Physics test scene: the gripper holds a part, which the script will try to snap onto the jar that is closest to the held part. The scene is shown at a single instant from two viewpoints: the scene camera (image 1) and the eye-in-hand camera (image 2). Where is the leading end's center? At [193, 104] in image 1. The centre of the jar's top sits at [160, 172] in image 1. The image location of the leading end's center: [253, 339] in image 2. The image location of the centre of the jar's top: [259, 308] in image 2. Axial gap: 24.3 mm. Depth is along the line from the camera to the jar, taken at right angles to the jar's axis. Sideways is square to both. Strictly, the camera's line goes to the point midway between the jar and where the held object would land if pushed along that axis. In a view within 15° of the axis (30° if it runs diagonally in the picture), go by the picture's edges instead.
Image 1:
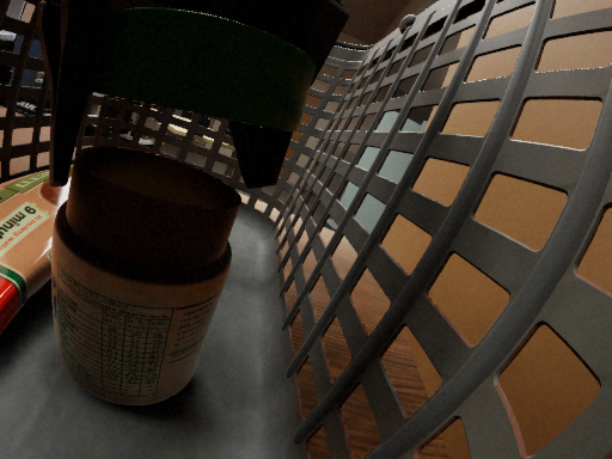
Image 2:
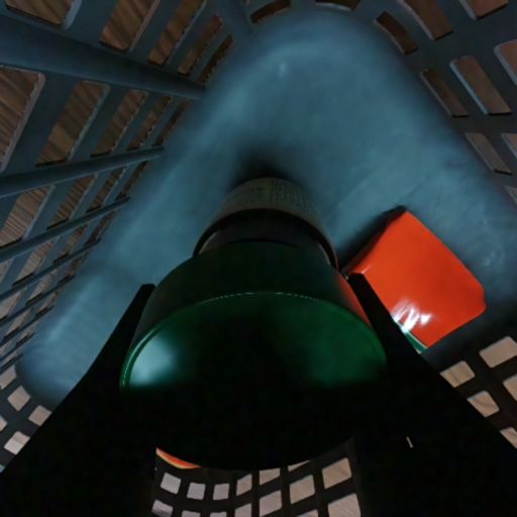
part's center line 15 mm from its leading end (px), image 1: [206, 57]
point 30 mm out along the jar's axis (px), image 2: [252, 369]
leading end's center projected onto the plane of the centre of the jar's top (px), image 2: [258, 293]
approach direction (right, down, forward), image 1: [-0.39, 0.89, 0.25]
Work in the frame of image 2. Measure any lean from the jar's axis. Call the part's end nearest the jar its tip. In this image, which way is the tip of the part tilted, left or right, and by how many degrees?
Left, 8 degrees
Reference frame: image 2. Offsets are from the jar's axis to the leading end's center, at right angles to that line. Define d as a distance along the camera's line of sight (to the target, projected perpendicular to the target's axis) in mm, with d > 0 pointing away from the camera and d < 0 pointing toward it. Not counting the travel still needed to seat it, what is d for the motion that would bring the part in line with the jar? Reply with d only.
6.5
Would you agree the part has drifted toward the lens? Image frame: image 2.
Yes
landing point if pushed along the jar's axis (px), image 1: [168, 178]
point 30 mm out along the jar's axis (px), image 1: [190, 85]
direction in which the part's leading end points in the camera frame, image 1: [-0.30, 0.89, 0.35]
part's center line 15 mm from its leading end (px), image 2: [256, 380]
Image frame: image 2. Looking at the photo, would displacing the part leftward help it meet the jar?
No
